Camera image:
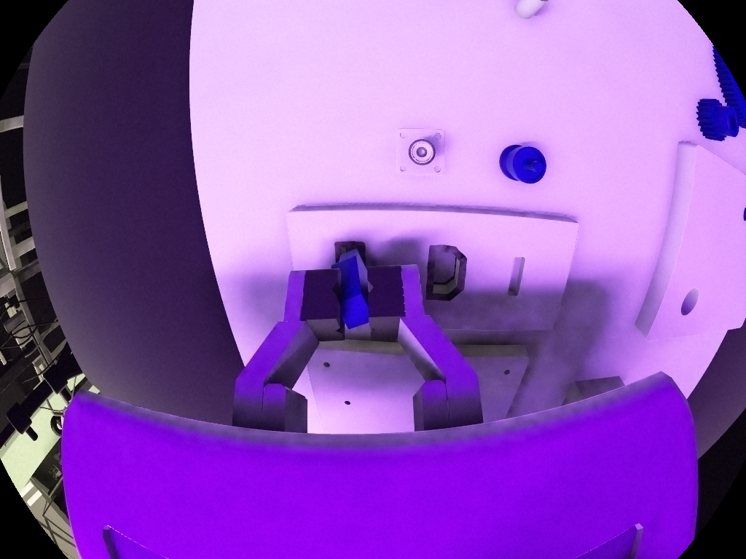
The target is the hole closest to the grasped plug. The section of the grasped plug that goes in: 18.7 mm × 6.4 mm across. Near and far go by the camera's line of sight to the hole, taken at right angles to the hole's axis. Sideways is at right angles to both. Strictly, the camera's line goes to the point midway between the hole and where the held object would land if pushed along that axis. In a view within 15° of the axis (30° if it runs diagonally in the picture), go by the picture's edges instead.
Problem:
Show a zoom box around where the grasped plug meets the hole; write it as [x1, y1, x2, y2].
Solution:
[320, 220, 430, 330]
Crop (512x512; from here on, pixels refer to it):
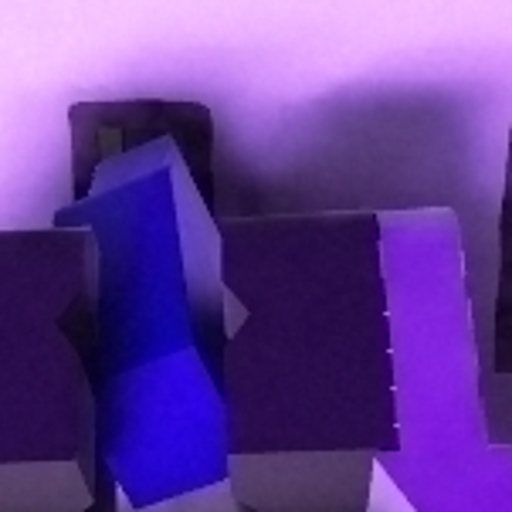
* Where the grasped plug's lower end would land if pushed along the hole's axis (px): [191, 226]
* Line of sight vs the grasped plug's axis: 26 deg
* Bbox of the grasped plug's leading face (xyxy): [96, 133, 265, 353]
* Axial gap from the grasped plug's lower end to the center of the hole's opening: 4.2 mm

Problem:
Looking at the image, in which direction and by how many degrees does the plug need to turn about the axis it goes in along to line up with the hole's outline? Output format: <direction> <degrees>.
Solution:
clockwise 22

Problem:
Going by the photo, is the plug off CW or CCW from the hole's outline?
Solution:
It's off 22° CCW.
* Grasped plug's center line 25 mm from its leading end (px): [164, 415]

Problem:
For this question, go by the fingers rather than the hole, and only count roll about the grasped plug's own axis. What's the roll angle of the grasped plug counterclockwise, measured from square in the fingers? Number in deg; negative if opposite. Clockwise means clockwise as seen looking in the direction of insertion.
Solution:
21

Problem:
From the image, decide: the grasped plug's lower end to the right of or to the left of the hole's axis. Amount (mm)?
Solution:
Right, 3.2 mm

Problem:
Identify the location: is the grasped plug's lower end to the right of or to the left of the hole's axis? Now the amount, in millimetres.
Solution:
Right, 3.2 mm

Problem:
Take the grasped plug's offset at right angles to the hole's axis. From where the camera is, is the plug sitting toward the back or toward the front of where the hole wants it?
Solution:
front
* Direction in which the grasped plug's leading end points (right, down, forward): [0.00, -0.45, 0.89]
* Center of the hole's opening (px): [145, 236]
